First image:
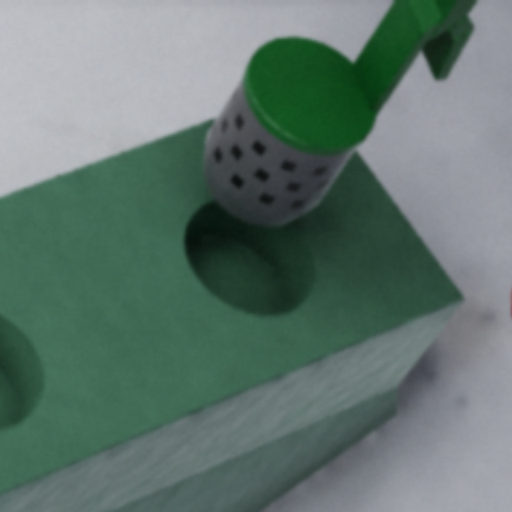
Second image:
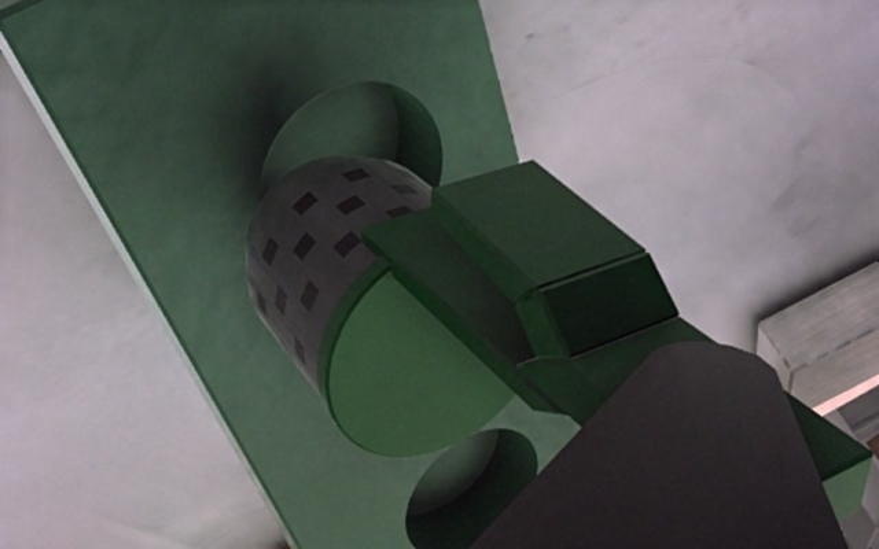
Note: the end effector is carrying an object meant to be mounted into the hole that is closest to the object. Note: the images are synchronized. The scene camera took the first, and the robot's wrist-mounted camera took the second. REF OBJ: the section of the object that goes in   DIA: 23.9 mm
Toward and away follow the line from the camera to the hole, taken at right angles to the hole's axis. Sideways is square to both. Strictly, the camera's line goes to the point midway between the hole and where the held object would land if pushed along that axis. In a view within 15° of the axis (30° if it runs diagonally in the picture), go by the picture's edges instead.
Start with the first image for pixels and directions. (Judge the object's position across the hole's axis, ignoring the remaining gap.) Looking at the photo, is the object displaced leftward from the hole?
Yes

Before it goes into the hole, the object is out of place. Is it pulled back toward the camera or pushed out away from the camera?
Pushed out
